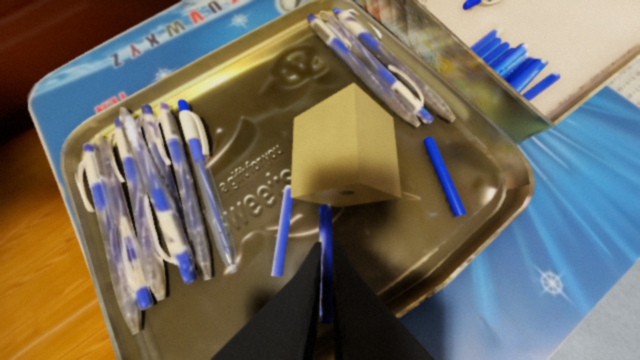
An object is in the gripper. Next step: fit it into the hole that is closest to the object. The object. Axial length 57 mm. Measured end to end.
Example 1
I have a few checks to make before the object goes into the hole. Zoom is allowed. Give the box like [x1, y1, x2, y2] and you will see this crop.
[270, 160, 380, 270]
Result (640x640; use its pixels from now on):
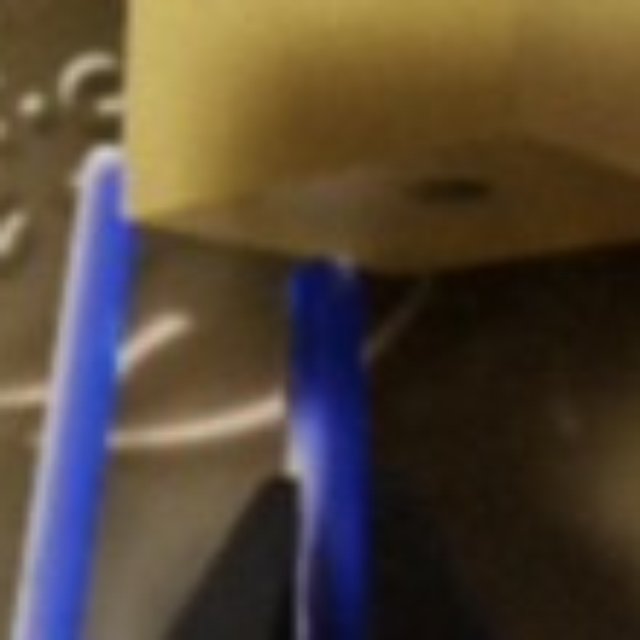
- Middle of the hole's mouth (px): x=445, y=191
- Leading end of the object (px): x=322, y=256
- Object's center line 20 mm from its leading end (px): x=324, y=484
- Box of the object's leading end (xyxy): [287, 255, 358, 257]
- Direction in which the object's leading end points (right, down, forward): [0.00, -0.99, 0.14]
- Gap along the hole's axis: 0.4 cm
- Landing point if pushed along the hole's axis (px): x=322, y=213

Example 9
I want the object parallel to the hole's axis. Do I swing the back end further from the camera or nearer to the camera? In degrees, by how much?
Nearer, 9°

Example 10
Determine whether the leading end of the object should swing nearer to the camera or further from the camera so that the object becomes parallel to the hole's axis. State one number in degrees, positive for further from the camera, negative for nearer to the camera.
9

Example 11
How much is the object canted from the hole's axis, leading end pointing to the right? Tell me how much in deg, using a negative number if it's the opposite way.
0

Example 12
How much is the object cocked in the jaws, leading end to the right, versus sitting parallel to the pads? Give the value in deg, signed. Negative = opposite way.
-2

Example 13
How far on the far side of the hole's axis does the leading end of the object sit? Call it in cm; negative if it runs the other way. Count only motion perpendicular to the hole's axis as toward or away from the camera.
0.8

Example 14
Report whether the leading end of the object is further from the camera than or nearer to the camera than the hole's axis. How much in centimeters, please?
Further, 0.8 cm
